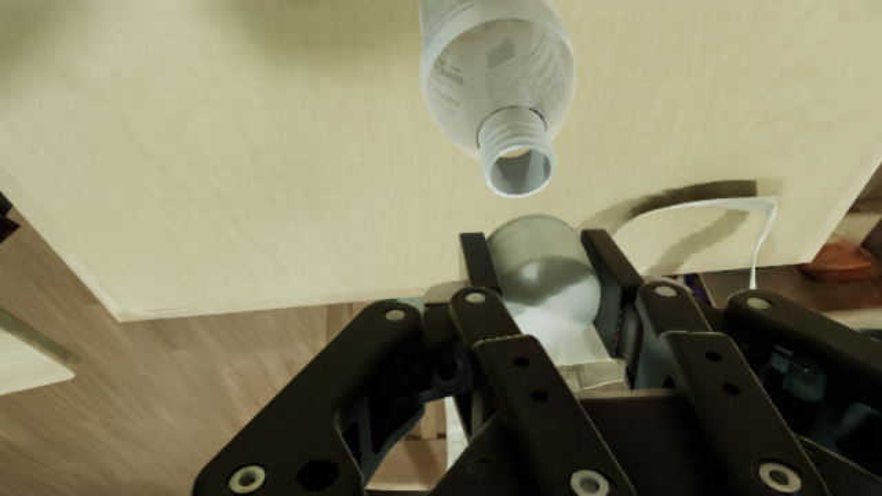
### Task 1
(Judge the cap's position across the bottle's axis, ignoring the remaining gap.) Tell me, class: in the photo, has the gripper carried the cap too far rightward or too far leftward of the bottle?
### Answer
It has carried it too far leftward.
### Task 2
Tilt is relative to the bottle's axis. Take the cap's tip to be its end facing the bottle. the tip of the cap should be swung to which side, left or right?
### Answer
right
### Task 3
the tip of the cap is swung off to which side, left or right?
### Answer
left
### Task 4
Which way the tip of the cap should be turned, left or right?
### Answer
It should be turned to the right.
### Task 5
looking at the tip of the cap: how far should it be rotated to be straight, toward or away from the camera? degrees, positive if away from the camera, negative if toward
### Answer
-17°
